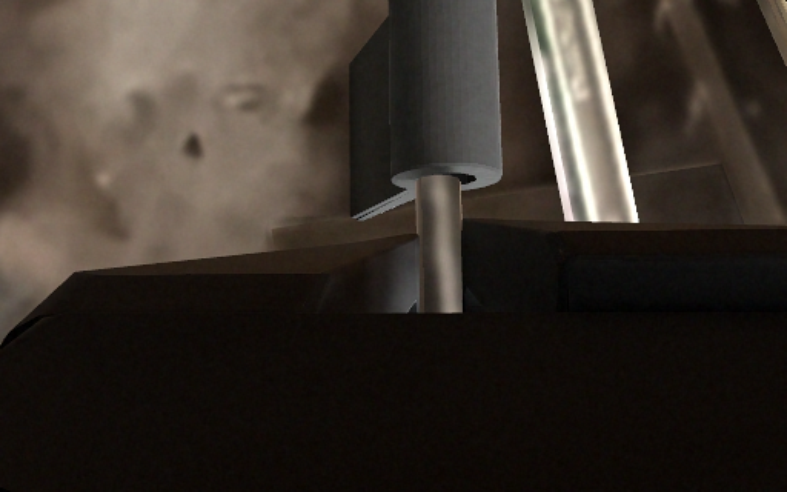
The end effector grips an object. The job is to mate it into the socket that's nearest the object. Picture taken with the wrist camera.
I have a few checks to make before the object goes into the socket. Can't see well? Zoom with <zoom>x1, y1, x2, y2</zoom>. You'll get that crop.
<zoom>340, 130, 580, 370</zoom>
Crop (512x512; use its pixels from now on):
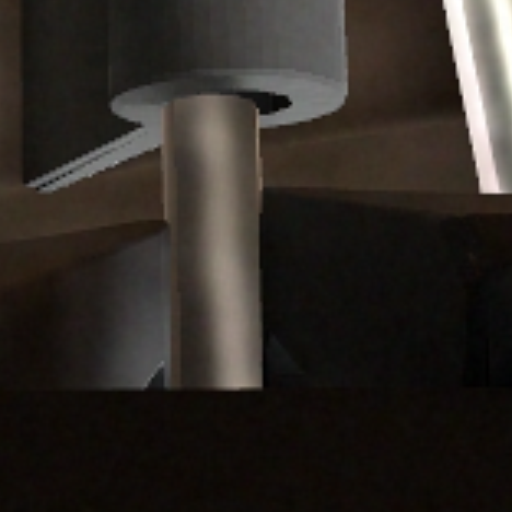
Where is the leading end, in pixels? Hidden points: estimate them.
(209, 108)
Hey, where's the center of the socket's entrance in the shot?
(226, 104)
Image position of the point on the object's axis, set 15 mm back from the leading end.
(215, 287)
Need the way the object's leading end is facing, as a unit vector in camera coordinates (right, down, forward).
[-0.02, -0.98, 0.22]
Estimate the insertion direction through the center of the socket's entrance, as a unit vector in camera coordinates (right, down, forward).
[-0.01, -0.99, 0.14]
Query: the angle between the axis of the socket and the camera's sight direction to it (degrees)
77
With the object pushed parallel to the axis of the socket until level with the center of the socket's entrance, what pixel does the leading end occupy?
(209, 81)
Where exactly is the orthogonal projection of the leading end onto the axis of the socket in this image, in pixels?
(227, 130)
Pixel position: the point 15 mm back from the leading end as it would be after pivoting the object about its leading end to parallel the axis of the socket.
(213, 290)
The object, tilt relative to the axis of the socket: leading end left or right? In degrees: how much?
1° left
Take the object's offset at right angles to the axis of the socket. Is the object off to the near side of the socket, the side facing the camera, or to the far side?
near
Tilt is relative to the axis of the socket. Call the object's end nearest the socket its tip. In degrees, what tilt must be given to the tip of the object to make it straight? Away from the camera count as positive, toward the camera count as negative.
-5°
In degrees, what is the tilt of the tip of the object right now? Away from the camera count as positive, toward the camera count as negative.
+5°
